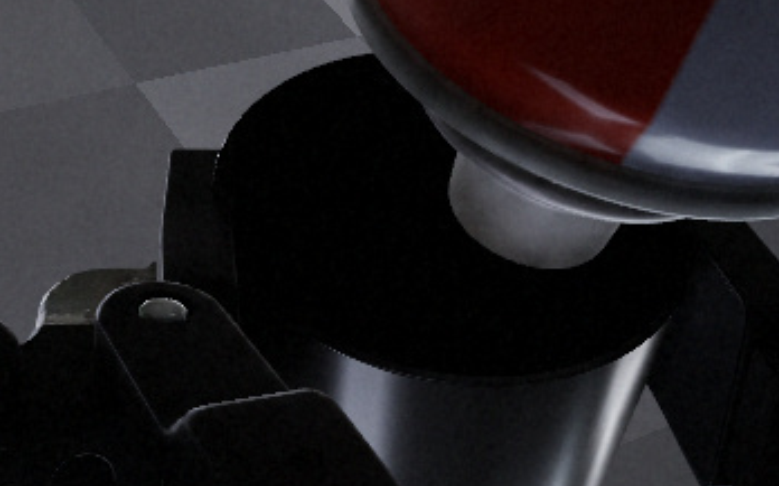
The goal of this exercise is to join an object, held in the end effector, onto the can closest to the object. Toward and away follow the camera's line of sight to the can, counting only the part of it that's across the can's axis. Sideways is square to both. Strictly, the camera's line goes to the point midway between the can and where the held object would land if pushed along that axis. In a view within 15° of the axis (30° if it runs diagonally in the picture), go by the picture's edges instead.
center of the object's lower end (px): [452, 195]
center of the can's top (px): [526, 214]
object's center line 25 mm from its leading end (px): [419, 344]
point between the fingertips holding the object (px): [419, 215]
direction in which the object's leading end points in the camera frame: [0.03, -0.69, -0.72]
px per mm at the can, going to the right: 10.1
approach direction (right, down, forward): [0.17, -0.69, -0.70]
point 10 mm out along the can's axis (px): [494, 281]
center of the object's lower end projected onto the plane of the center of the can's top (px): [472, 145]
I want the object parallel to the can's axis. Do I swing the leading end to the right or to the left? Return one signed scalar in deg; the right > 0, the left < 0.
7
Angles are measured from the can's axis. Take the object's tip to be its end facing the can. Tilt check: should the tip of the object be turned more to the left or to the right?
right
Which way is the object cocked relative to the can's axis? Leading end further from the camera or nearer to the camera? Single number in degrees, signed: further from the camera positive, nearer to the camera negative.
-4
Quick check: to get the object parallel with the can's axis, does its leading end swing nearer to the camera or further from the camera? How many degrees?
4 deg further
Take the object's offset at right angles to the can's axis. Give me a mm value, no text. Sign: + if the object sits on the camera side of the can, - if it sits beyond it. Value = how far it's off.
-7
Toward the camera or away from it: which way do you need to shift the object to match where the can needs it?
Toward
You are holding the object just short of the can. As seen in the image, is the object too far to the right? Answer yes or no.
No
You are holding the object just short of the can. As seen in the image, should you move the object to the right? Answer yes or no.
Yes
